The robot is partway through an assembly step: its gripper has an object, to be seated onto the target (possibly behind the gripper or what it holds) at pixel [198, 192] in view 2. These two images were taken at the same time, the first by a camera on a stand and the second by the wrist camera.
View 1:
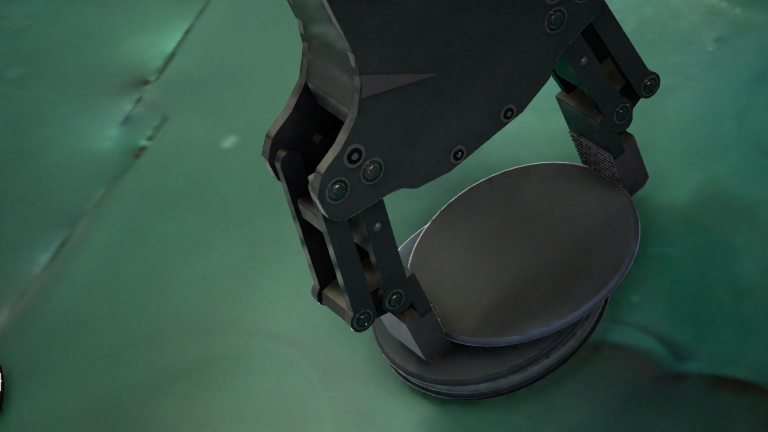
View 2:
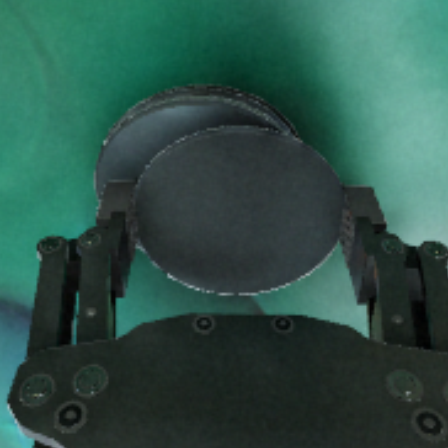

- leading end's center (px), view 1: [523, 255]
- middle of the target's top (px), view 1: [483, 285]
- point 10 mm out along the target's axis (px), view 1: [470, 260]
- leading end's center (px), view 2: [238, 215]
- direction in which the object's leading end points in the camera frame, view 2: [0.03, -0.53, 0.85]
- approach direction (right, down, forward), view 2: [0.04, -0.55, 0.83]
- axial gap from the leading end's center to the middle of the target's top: 4.1 mm
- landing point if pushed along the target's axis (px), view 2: [237, 205]
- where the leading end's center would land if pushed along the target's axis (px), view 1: [528, 265]
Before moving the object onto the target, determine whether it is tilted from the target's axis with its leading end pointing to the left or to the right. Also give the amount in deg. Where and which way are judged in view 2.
0°
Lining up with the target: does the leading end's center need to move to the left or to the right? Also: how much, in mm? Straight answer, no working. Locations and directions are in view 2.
left, 11.9 mm
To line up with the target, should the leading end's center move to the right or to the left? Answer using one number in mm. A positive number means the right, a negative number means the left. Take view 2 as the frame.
-11.9
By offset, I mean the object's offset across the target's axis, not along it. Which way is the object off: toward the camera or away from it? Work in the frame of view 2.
Away from the camera, 4.9 mm.
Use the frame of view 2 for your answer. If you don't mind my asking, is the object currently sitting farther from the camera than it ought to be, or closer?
farther
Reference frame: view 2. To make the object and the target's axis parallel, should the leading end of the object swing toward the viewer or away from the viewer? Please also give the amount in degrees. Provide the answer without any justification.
toward, 1°
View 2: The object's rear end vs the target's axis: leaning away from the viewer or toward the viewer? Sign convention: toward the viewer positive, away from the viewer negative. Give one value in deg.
1
